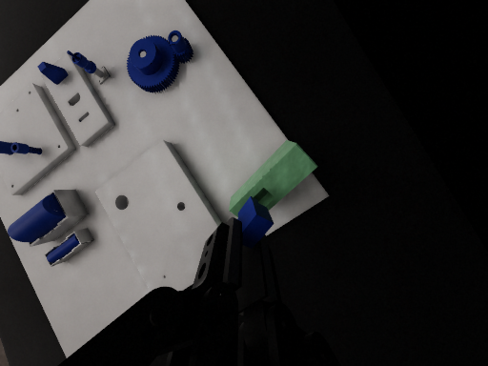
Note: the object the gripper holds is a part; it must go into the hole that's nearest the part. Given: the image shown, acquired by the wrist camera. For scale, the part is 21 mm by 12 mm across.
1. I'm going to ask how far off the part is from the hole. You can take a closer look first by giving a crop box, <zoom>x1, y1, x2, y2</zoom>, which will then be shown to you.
<zoom>190, 170, 290, 270</zoom>
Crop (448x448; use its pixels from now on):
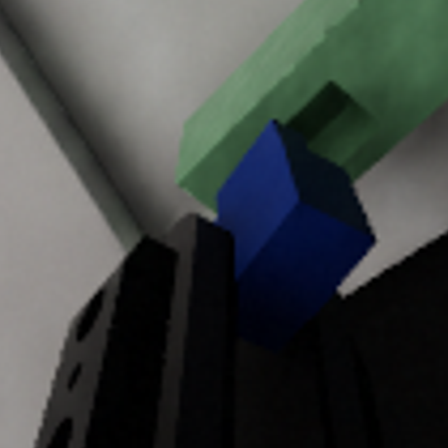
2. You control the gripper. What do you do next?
Tilt the part's back end 4° left and 2° toward the camera, pivoting on its leading end. Turn it 9° clockwise, as seen from its back end. Move the part 8.8 mm right and 2.8 mm away from the camera. Then push it straight in.
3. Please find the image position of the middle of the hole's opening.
(313, 145)
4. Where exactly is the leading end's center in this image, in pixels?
(263, 168)
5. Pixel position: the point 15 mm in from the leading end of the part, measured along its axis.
(276, 226)
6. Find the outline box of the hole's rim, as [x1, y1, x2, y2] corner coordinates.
[243, 79, 384, 205]
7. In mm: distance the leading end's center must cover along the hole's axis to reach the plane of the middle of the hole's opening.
9.8 mm
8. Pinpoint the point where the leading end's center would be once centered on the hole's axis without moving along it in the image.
(320, 174)
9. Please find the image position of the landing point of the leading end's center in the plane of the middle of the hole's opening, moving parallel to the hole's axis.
(260, 139)
